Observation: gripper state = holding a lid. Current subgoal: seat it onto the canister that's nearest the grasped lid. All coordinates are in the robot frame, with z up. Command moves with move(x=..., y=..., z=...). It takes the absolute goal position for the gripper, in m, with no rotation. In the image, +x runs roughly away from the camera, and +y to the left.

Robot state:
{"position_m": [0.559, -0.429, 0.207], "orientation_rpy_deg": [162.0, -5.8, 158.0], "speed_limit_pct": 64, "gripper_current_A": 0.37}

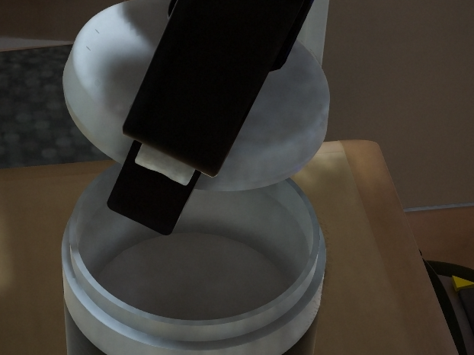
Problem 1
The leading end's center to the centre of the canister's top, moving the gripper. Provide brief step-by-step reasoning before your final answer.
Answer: Now at [0.559, -0.429, 0.207]
Move by [-0.034, 0.004, -0.021]
x: 0.559 - 0.034 = 0.525
y: -0.429 + 0.004 = -0.425
z: 0.207 - 0.021 = 0.186
Final answer: move(x=0.525, y=-0.425, z=0.186)
